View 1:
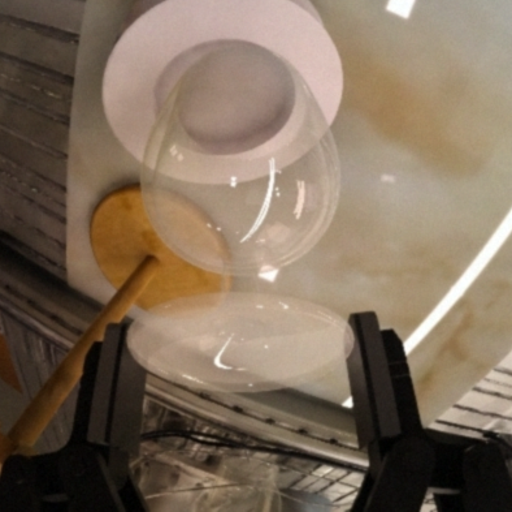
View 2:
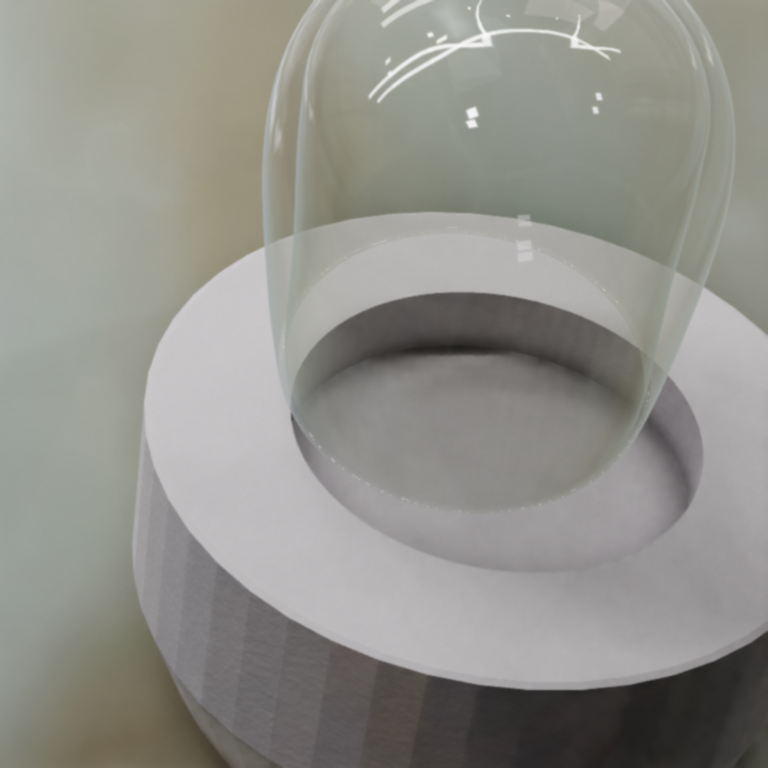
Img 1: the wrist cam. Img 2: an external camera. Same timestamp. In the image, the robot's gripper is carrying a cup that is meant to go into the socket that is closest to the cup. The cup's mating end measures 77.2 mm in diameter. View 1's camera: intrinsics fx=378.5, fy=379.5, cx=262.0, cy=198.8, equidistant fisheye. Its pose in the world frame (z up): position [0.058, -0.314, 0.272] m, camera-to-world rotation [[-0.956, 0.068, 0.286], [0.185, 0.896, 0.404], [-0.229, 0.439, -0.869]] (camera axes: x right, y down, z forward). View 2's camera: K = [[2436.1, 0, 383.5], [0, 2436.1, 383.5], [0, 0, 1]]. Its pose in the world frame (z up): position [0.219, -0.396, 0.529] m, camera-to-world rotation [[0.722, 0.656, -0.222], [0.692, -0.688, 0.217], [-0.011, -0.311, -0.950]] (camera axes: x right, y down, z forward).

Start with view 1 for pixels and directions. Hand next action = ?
Tilt the cup's back end 5° to the right and 8° further from the camera, pivoting on its leading end. Shift the cup 0.0092 m to the left and 0.0026 m further from the camera. Then push it straight in.
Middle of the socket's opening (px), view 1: [224, 103]
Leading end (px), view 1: [241, 107]
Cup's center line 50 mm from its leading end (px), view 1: [240, 163]
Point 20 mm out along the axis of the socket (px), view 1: [226, 125]
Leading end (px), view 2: [464, 366]
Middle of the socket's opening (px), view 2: [497, 423]
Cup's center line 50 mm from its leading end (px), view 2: [492, 185]
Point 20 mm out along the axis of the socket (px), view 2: [514, 345]
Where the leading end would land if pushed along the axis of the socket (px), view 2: [458, 401]
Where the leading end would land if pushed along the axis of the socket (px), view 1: [240, 97]

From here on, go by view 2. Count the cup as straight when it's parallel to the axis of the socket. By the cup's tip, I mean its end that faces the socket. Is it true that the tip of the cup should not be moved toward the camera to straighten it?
No
